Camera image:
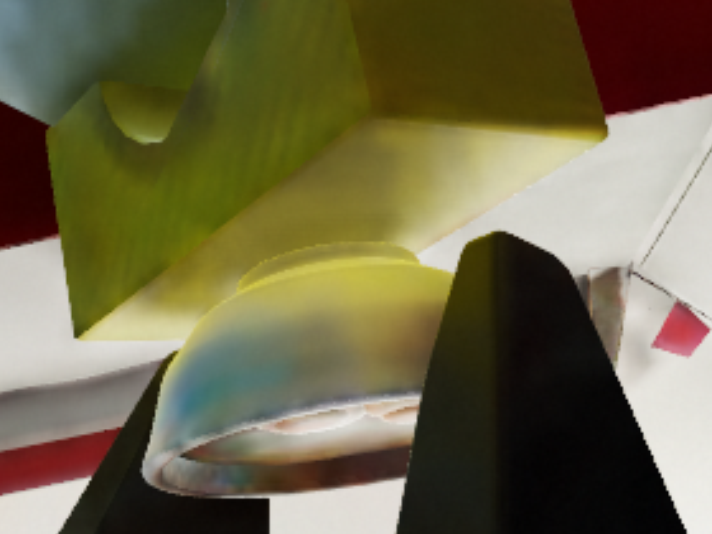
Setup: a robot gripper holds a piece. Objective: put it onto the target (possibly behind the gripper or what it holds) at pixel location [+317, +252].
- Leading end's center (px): x=328, y=274
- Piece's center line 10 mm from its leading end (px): x=342, y=366
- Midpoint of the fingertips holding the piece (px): x=354, y=298
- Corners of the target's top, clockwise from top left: x=69, y=344, x=372, y=111, x=618, y=140, x=282, y=341
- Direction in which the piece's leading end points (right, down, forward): [-0.15, -0.92, 0.37]
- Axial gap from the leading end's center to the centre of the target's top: 1.9 mm
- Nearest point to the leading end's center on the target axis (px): x=320, y=270
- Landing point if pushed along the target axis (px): x=324, y=257

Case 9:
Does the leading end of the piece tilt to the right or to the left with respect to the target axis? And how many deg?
3° right

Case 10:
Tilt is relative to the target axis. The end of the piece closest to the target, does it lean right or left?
It leans right.

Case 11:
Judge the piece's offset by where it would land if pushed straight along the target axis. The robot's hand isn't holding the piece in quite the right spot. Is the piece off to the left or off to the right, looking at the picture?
It's off to the right.

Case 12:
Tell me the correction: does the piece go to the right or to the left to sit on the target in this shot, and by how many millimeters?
To the left, 0.7 millimeters

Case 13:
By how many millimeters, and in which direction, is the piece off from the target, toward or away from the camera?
2.1 mm away from the camera

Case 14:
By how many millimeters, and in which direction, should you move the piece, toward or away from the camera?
2.1 mm toward the camera

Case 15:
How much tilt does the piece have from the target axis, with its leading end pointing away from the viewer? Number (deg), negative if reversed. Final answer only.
+2
